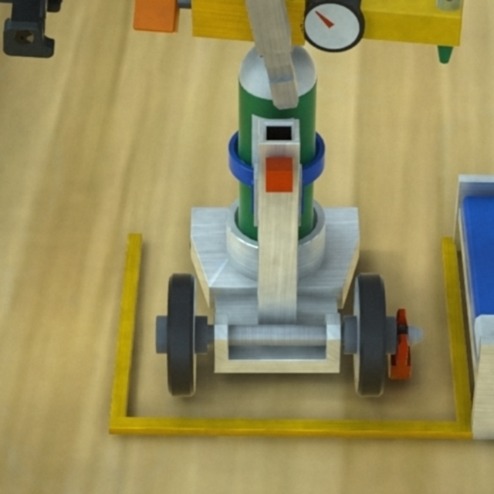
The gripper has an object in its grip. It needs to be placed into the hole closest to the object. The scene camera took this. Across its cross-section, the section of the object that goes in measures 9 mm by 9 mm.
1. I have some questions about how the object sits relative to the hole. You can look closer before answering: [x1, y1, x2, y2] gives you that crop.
[220, 20, 350, 150]
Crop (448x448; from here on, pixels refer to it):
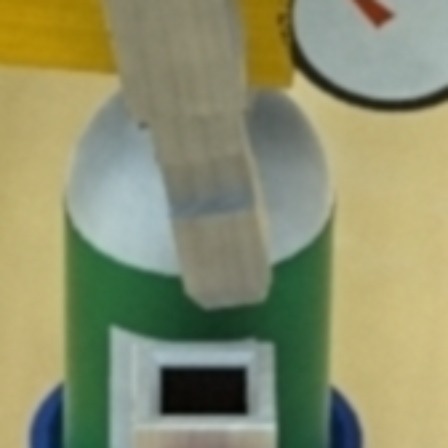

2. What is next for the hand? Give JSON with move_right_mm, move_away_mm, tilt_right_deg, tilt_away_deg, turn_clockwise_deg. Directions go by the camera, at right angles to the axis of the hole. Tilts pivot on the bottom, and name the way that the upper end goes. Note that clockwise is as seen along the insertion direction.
{"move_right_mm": -2.9, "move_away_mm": -2.1, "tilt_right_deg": 9, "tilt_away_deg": 9, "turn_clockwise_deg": 0}

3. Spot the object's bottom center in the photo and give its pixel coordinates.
(233, 285)

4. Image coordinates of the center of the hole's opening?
(203, 383)

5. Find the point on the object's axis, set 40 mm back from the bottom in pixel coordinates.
(172, 7)

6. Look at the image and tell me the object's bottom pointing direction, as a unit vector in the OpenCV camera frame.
[0.17, 0.64, 0.75]

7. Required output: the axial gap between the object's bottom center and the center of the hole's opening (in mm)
11.3 mm

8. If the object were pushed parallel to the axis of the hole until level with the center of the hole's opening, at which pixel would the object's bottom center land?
(231, 371)

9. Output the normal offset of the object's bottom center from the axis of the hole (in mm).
3.6 mm
